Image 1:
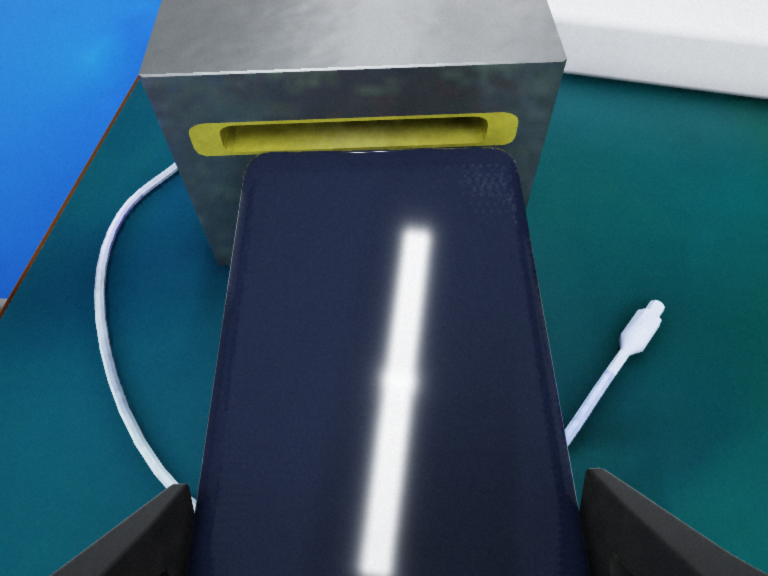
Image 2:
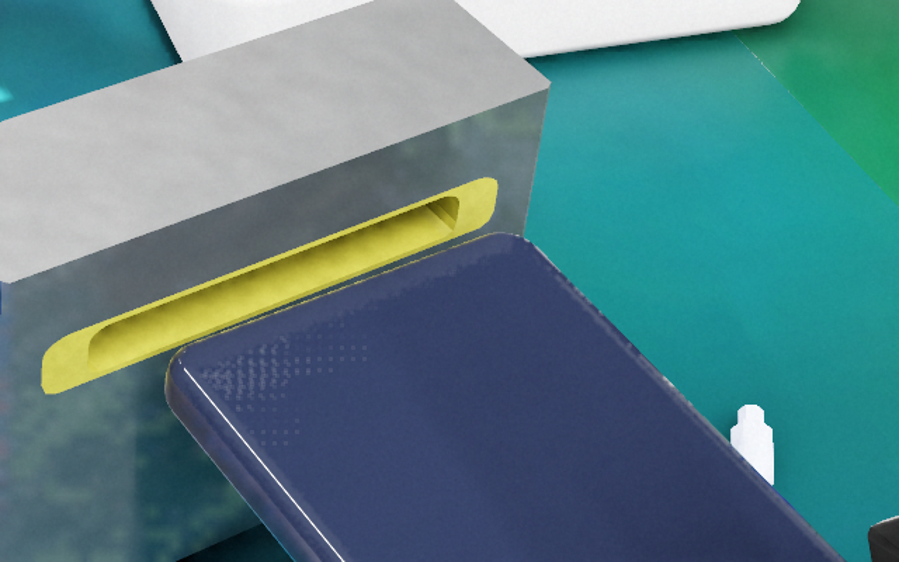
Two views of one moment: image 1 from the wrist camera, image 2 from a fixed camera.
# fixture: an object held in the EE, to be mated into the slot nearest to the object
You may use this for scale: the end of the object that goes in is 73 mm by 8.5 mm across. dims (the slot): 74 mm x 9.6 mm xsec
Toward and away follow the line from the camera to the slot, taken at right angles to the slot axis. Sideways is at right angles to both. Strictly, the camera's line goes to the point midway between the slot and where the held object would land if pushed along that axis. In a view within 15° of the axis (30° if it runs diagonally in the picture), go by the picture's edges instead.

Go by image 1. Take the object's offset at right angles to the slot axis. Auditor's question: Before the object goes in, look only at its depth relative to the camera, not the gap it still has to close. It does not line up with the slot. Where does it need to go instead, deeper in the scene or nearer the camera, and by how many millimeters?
Nearer the camera, 2.0 mm
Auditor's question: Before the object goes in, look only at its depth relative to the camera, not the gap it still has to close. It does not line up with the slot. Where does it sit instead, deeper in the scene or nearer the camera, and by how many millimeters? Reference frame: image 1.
Deeper in the scene, 2.0 mm
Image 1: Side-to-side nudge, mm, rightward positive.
-7.1 mm
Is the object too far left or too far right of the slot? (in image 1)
right
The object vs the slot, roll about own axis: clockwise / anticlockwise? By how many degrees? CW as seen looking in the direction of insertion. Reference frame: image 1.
0 deg
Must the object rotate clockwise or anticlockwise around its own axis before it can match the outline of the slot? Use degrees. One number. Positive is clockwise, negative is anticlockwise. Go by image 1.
0
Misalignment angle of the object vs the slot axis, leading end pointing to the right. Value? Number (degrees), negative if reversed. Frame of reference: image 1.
1
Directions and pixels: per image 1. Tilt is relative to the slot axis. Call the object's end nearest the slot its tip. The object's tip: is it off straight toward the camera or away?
Toward, by 3°.
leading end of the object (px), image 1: (380, 156)
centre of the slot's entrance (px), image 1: (354, 134)
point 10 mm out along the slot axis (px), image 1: (354, 160)
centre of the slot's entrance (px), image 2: (281, 280)
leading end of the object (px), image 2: (338, 300)
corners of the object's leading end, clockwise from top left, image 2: (165, 346), (504, 222), (496, 257), (161, 383)
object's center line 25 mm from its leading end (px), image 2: (424, 395)
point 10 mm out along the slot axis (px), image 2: (316, 314)
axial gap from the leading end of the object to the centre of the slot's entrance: 6.9 mm
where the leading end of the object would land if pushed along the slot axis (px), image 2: (315, 276)
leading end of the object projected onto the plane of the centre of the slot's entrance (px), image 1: (379, 139)
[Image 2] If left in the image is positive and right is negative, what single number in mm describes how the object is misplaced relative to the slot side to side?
-4.4 mm
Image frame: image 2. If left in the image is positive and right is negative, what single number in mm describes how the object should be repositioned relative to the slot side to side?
+4.4 mm
